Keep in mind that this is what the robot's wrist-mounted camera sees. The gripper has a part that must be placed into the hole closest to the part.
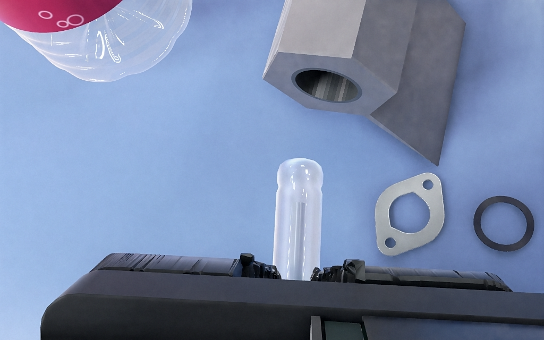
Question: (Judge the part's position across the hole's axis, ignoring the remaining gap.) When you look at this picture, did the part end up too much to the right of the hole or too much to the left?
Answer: left

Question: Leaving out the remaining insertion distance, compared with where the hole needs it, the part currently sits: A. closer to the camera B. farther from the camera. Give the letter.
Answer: B

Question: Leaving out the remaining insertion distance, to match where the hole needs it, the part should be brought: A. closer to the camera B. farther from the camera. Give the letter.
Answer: A

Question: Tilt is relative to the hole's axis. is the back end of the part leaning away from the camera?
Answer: yes

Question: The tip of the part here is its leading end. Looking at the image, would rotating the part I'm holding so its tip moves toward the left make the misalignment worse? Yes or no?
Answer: Yes

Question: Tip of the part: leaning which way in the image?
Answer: Left

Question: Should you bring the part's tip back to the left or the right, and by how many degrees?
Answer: The right, 12.1°
